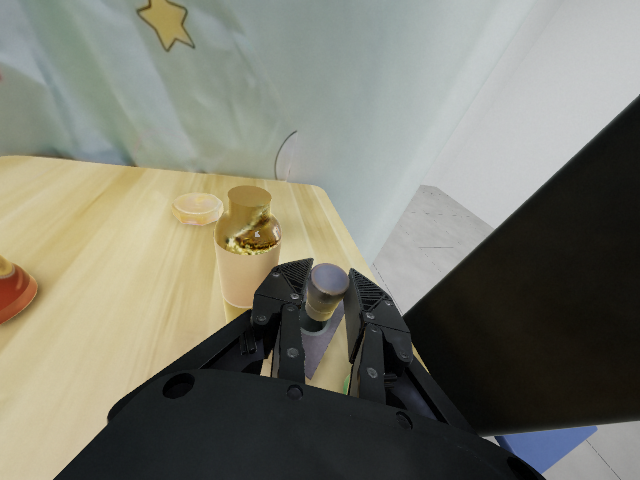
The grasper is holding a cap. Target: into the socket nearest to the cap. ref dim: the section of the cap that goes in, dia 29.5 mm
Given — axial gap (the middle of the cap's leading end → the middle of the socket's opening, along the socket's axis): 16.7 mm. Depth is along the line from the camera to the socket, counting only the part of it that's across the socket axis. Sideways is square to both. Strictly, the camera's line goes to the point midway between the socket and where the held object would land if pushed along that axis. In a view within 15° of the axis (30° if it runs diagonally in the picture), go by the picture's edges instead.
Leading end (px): x=319, y=308
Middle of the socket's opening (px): x=312, y=315
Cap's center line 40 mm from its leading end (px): x=328, y=280
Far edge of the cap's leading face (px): x=324, y=297
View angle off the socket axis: 30 degrees
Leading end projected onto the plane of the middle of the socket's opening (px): x=315, y=316
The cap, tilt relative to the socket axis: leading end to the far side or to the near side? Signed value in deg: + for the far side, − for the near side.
-1
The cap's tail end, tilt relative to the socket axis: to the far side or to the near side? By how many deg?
Far side, 1 degree
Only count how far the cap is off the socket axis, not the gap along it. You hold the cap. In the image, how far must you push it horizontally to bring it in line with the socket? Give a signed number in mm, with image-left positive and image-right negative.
+3.3 mm
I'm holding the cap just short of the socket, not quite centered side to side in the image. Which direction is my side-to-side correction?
Leftward.
